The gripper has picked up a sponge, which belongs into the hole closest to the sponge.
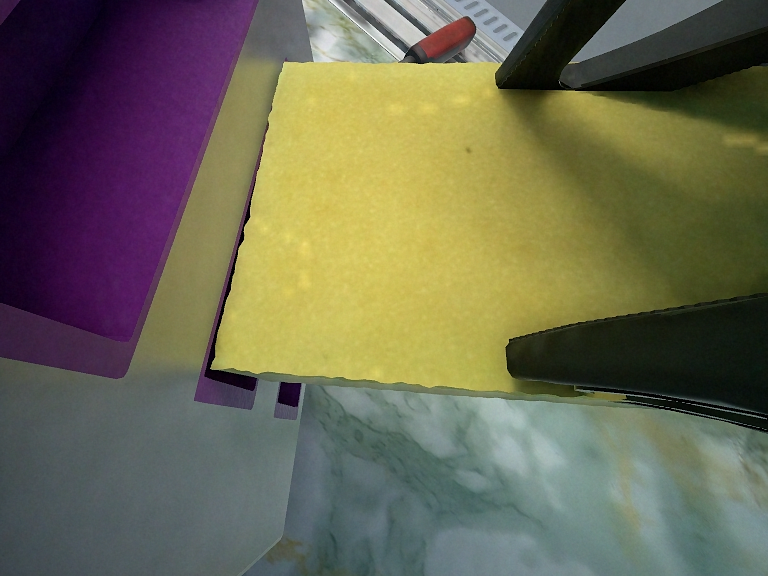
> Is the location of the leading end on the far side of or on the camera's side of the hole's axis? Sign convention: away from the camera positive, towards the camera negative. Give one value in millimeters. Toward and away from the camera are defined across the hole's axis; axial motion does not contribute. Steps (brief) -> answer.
Leading end at (270, 216), hole at (269, 223)
Gap along the axis ≈ 0.7 mm
Pushed straight in, it lands at (267, 216)
Its miss has a component of 2.4 px towards the camera
Scale that way ≈ 1.66 px/mm
Offset = 2.4 / 1.66 = 1.4 mm
Answer: -1.4

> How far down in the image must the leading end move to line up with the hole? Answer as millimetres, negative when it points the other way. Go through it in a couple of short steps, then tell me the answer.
Leading end at (270, 216), hole at (269, 223)
Gap along the axis ≈ 0.7 mm
Pushed straight in, it lands at (267, 216)
Its miss has a component of 7.4 px up in the image
Scale that way ≈ 4.59 px/mm
Offset = 7.4 / 4.59 = 1.6 mm
Answer: 1.6

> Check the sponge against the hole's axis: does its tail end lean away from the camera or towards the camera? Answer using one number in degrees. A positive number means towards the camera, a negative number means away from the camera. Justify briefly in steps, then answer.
If it were straight, the sponge would be seen about 70° from end-on
It's seen about 67° from end-on
Its tail end leans 70 - 67 = 3° towards the camera, so its leading end points away from the camera
Answer: 3

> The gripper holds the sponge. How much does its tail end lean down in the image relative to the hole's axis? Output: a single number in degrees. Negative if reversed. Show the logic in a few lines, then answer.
Leading end at (270, 216)
50 mm back along its center line: (504, 224)
If it were straight, that would be at (500, 228)
The difference has a component of 4.0 px up in the image
At about 4.84 px/mm, that's 4.0 / 4.84 = 0.8 mm
Its tail end leans asin(0.8 / 50) = 1° that way, so its leading end points down in the image
Answer: -1

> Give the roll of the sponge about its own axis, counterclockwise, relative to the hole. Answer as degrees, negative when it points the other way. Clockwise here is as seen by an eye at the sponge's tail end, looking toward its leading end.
3

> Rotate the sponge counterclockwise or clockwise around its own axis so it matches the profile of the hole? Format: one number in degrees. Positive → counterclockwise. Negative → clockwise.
-3
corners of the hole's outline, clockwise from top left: (284, 69), (305, 144), (253, 393), (202, 375)
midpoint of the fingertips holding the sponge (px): (503, 221)
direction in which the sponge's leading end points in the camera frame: [-1.00, -0.05, 0.08]
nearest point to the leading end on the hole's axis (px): (272, 224)
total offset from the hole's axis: 2.2 mm
